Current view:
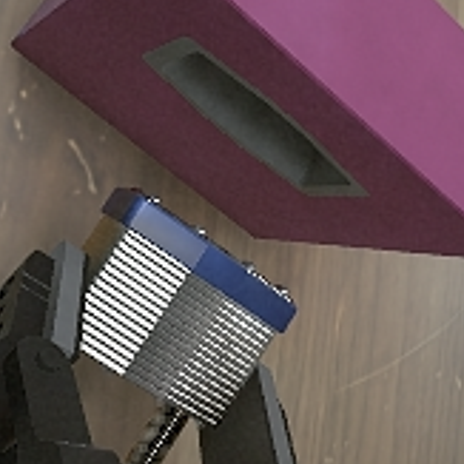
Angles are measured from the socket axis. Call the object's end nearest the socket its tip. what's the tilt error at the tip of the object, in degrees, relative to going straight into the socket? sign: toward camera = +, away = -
+9°
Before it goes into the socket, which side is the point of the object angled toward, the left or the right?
It's angled toward the right.
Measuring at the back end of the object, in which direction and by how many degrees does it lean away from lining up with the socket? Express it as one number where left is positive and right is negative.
+2°
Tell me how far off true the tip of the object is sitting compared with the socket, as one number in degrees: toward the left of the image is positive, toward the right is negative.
-2°
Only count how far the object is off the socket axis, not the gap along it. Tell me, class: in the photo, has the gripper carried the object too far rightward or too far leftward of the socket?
It has carried it too far rightward.
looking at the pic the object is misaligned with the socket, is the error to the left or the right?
to the right
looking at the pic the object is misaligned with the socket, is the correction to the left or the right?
to the left
